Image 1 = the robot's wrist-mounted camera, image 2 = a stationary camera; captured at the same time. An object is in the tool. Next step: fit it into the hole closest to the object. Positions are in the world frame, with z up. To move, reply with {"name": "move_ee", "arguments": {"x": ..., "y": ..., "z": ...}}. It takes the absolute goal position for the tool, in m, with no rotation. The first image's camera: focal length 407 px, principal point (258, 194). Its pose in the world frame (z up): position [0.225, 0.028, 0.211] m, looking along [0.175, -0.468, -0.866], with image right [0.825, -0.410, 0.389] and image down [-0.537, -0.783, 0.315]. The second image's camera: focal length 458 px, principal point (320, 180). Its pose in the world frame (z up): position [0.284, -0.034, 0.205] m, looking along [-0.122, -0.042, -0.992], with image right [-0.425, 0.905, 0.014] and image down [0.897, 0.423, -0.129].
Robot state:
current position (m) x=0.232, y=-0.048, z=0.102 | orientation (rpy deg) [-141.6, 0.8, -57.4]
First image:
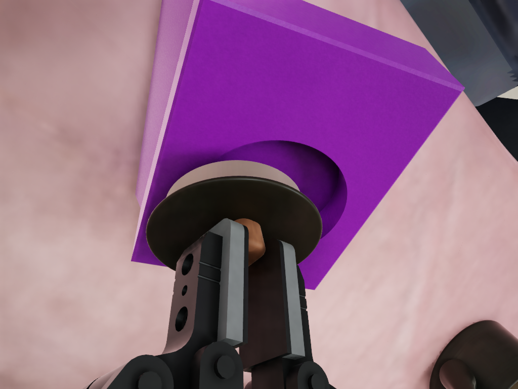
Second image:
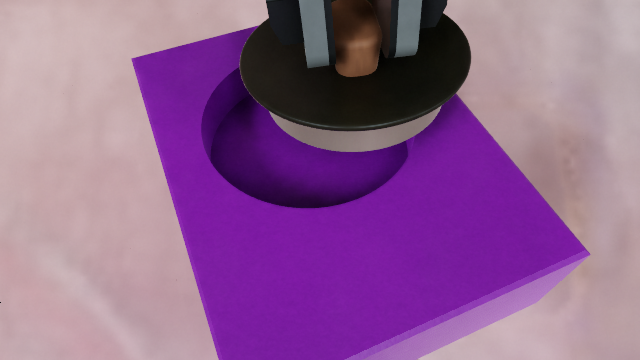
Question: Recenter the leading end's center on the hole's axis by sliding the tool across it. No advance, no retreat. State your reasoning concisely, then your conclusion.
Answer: Now at x=0.232, y=-0.048, z=0.102
Move by x=0.010, y=-0.009, z=0.003
x: 0.232 + 0.010 = 0.242
y: -0.048 - 0.009 = -0.057
z: 0.102 + 0.003 = 0.105
Answer: {"name": "move_ee", "arguments": {"x": 0.242, "y": -0.057, "z": 0.105}}
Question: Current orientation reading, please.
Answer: [-141.6, 0.8, -57.4]
